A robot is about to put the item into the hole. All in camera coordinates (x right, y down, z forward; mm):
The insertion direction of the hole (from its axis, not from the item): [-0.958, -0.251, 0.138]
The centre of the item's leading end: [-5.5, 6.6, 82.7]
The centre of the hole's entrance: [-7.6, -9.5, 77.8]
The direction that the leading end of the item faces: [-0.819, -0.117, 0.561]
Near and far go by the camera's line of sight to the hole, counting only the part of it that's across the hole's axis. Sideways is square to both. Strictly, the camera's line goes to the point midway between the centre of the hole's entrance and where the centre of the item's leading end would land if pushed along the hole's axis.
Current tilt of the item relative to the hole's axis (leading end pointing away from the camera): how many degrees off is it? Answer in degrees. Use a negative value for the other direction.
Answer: +26

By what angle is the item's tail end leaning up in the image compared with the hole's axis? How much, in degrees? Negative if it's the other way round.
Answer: +5

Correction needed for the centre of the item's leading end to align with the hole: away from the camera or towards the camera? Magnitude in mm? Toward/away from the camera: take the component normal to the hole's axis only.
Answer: 5.7 mm towards

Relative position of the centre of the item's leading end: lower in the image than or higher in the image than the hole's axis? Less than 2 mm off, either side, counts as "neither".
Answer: lower
